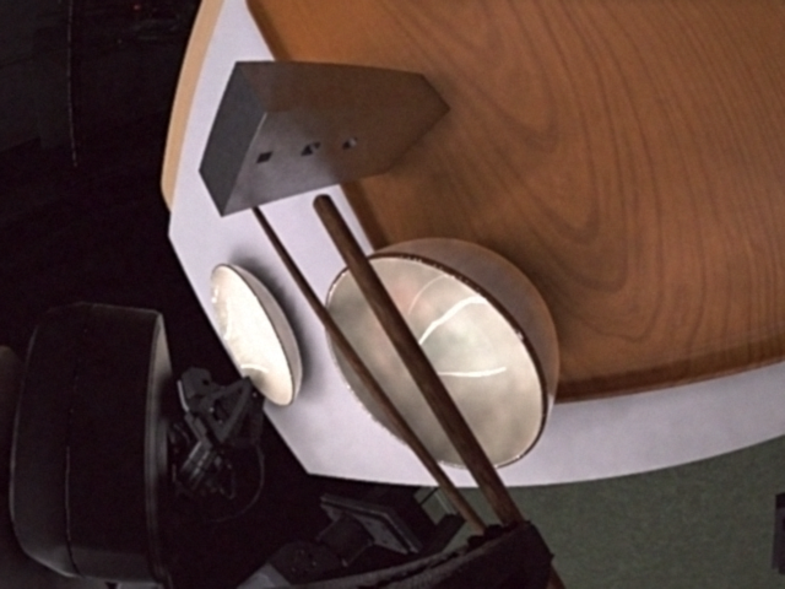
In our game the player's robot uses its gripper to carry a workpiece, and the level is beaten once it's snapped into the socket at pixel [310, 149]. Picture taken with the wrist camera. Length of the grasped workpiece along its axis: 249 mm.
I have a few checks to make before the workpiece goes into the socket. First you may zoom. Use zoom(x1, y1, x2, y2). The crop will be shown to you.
zoom(220, 120, 410, 310)
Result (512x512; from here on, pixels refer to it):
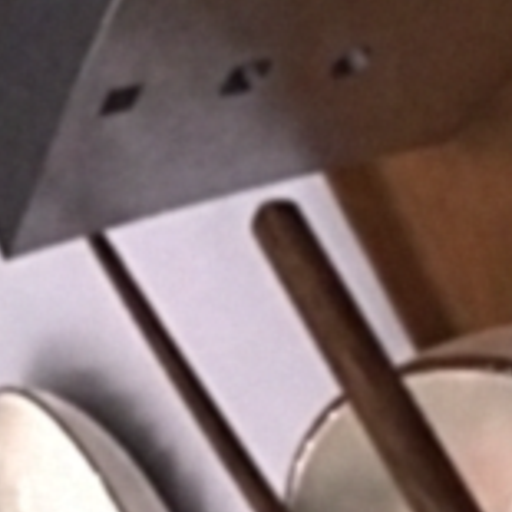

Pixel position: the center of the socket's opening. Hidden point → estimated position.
(245, 78)

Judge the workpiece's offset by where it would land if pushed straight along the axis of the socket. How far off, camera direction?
5.6 mm too close to the camera.

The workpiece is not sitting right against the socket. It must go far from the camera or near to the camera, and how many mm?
Far from the camera, by 5.6 mm.

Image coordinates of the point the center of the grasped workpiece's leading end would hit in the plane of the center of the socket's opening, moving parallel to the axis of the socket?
(194, 88)

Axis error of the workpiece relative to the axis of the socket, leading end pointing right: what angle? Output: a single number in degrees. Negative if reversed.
+1.0

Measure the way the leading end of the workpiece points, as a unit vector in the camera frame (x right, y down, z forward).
[-0.50, -0.82, 0.29]

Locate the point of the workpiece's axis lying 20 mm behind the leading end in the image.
(339, 330)

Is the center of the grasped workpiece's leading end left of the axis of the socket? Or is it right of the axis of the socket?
left

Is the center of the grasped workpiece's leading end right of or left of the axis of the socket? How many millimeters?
6.8 mm left

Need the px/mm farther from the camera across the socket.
3.2

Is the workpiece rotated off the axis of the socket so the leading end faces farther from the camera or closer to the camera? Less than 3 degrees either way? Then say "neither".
farther

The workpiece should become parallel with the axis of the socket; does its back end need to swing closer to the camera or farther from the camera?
farther
